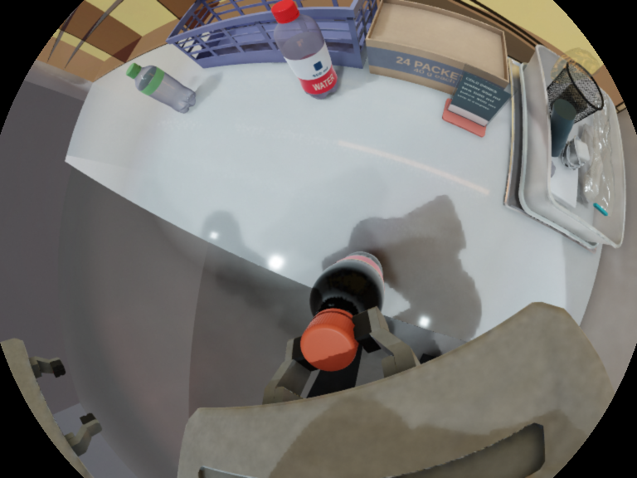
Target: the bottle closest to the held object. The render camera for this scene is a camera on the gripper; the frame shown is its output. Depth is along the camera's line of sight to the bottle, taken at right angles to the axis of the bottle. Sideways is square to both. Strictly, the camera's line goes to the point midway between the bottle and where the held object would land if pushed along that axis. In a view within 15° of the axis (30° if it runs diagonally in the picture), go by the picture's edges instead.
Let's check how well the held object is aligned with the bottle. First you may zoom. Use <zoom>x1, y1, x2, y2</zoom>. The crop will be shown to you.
<zoom>280, 280, 380, 380</zoom>
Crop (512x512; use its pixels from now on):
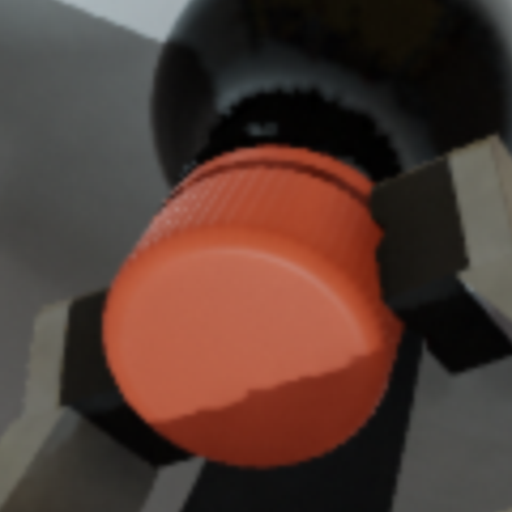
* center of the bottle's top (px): [272, 232]
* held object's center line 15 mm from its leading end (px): [252, 328]
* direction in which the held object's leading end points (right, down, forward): [0.27, -0.07, 0.96]
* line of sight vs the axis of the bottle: 24 deg
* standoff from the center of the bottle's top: 1.8 mm
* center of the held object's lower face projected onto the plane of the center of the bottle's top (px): [285, 260]

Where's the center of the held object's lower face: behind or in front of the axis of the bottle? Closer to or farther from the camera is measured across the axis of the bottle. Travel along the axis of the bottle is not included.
behind

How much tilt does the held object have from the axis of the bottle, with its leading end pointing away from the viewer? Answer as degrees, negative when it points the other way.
-3

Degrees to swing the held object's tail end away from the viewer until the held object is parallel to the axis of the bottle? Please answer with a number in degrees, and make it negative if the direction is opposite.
-3
